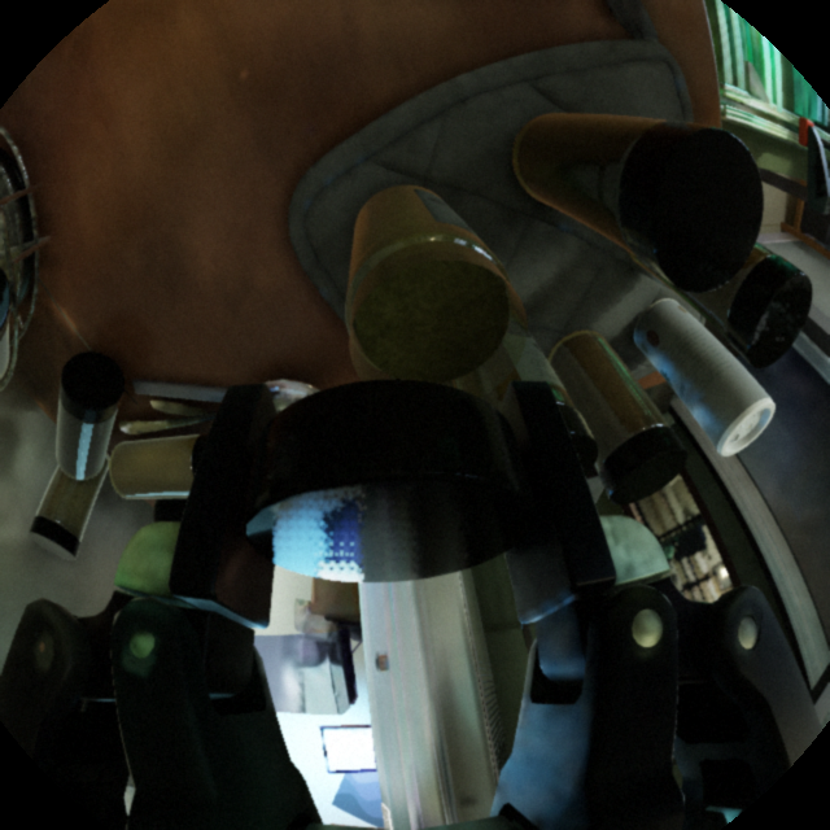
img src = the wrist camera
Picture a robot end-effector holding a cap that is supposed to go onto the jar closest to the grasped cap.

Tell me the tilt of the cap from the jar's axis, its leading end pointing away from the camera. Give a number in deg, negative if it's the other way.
-4
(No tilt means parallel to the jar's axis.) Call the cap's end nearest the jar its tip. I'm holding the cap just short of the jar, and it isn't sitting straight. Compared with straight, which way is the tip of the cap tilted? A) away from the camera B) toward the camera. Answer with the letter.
B
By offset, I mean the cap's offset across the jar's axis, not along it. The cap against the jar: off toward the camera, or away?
away
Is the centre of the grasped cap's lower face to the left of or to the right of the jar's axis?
Left
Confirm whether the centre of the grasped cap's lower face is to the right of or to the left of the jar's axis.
Left
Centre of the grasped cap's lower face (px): (386, 473)
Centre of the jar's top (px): (435, 324)
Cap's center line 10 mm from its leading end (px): (390, 528)
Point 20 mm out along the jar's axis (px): (450, 378)
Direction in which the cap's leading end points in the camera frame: [-0.10, -0.76, 0.64]
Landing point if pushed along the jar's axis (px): (378, 345)
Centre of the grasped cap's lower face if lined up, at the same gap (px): (469, 447)
